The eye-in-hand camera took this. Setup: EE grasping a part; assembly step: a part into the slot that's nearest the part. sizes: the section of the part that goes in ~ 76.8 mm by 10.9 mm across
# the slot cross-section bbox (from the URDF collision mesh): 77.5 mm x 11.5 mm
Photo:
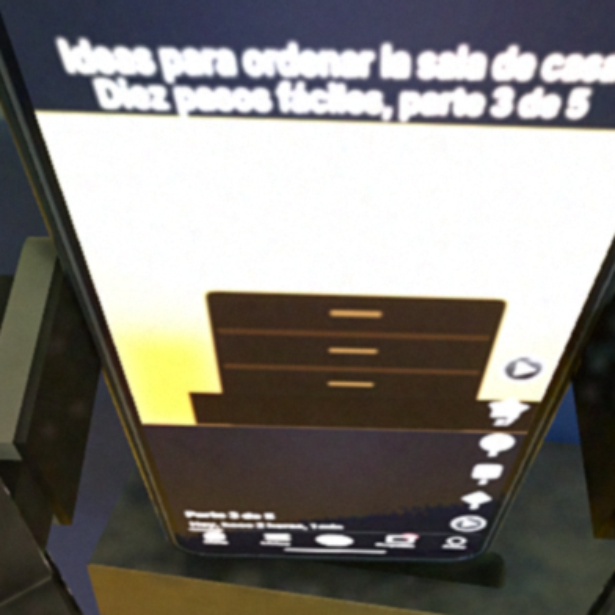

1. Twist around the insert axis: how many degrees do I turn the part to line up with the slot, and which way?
8°, clockwise

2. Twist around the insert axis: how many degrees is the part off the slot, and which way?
8°, counterclockwise

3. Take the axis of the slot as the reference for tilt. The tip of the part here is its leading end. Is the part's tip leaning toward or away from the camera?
It's leaning away from the camera.

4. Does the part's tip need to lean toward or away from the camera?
It needs to lean toward the camera.

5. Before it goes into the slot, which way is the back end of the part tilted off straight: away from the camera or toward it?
The back end is tilted 17° toward the camera.

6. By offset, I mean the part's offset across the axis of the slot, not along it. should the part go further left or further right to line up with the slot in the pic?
further right
